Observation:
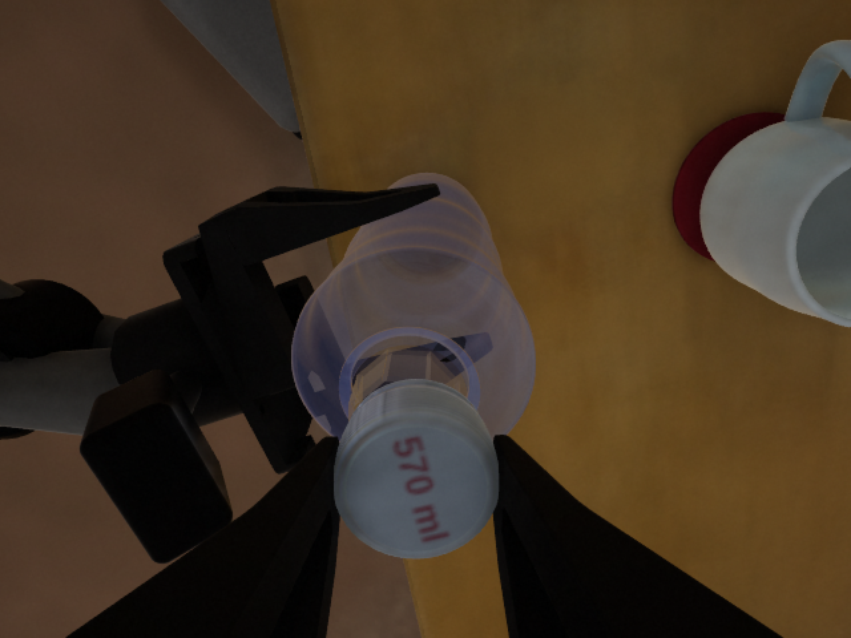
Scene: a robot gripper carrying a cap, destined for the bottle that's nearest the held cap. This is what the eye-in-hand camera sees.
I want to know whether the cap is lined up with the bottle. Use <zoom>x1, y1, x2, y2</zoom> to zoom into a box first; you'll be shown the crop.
<zoom>310, 340, 570, 600</zoom>
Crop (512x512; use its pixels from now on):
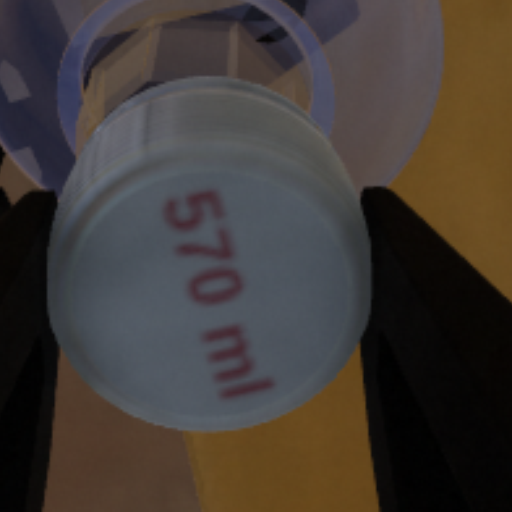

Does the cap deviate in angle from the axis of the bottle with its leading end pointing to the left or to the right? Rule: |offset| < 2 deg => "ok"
Left

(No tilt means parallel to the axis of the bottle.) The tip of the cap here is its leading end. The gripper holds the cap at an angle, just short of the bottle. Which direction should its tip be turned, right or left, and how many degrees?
Right, 2.7 degrees

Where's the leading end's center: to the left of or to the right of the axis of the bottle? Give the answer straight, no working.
Right

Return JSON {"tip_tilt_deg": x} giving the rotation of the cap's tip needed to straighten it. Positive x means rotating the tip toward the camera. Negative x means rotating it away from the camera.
{"tip_tilt_deg": 5.4}

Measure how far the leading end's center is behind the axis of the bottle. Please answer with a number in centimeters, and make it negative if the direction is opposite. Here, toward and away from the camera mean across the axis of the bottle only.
0.1

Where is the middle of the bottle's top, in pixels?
(185, 172)

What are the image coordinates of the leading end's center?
(208, 205)

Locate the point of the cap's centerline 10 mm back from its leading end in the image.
(209, 251)

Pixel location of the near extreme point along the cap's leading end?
(220, 74)

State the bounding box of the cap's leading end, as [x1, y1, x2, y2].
[68, 75, 347, 327]

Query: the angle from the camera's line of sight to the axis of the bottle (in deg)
32.0

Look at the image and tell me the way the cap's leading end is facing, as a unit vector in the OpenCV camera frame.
[-0.03, -0.27, 0.96]

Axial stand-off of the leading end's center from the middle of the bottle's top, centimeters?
0.4 cm

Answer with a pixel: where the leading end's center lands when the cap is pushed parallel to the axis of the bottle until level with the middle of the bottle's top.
(209, 185)

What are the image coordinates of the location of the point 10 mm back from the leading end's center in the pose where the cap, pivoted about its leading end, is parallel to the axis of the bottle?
(204, 259)
